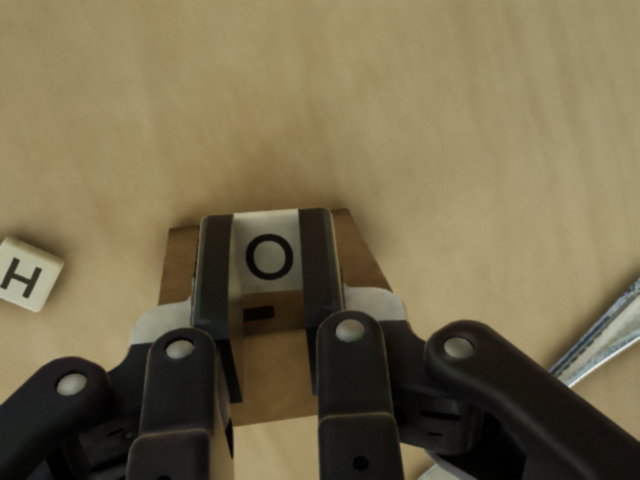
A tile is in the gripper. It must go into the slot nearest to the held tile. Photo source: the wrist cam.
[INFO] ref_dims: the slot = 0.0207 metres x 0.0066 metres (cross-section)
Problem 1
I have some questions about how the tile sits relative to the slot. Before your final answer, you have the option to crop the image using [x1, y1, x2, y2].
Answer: [110, 110, 430, 430]
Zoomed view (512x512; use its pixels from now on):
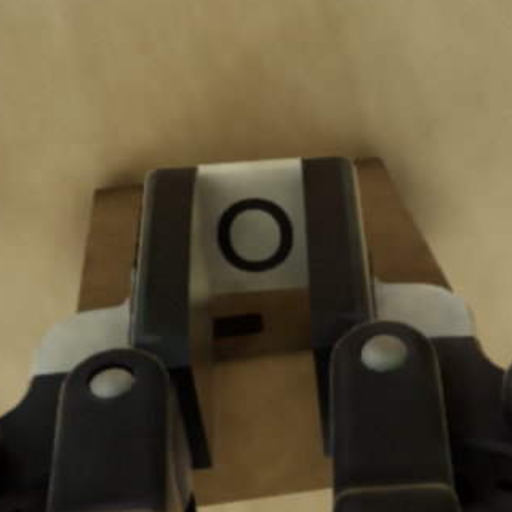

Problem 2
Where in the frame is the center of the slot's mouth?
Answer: [193, 330]

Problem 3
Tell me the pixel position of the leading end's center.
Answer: [260, 286]

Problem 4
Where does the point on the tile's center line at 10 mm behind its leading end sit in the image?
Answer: [254, 223]

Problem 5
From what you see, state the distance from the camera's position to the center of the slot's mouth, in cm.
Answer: 17.5 cm

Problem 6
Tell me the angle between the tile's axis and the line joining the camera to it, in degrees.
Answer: 66

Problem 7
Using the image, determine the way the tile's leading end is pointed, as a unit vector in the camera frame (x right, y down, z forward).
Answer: [0.07, 0.93, 0.36]

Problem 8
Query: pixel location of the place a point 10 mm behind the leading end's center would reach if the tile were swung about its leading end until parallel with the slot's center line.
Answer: [253, 223]

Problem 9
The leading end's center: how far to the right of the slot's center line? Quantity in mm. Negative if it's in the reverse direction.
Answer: 10.5

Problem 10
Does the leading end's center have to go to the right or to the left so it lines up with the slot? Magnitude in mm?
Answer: 10.5 mm left

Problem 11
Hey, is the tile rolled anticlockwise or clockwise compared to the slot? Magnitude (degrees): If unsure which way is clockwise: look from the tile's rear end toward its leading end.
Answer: 6° clockwise

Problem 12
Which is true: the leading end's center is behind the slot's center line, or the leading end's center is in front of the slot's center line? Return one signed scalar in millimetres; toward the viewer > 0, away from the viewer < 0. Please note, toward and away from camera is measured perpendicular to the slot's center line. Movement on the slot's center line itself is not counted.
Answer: -1.4

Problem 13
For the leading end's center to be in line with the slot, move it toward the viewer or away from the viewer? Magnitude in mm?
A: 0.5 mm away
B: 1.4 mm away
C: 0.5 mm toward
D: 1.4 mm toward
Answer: D

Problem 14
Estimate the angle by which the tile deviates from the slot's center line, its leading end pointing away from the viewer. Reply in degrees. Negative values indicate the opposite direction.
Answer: -1
